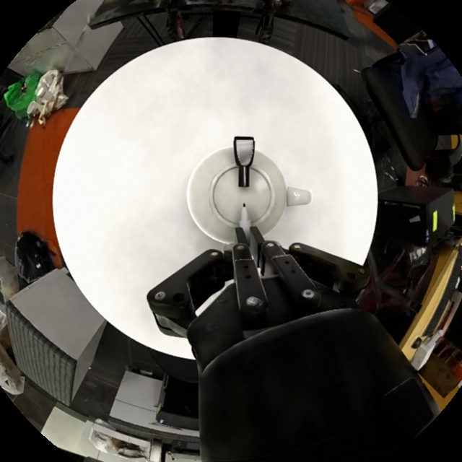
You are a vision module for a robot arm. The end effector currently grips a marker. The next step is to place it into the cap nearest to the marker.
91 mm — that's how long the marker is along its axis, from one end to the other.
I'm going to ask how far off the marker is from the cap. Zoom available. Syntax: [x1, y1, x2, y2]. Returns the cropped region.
[190, 160, 290, 260]
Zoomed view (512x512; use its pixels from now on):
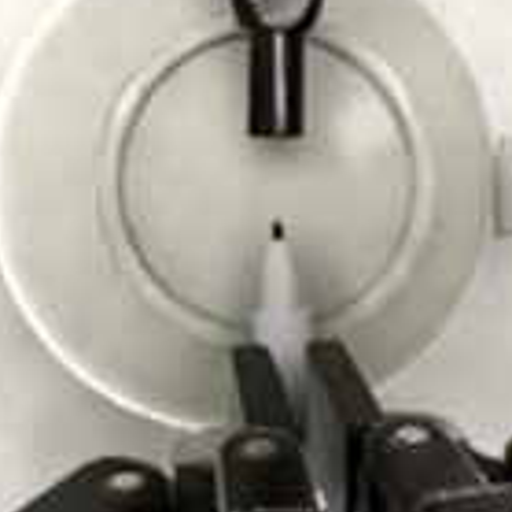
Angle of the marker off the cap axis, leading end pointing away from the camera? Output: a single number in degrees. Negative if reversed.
3
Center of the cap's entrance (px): x=275, y=138
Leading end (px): x=276, y=217
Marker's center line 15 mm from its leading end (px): x=281, y=303
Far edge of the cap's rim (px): x=275, y=138
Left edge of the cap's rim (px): x=254, y=137
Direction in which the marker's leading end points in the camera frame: [-0.06, -0.99, -0.14]
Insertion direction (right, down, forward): [0.00, -0.98, -0.20]
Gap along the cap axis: 14 mm
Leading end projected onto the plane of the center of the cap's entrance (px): x=277, y=137
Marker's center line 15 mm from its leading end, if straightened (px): x=275, y=302
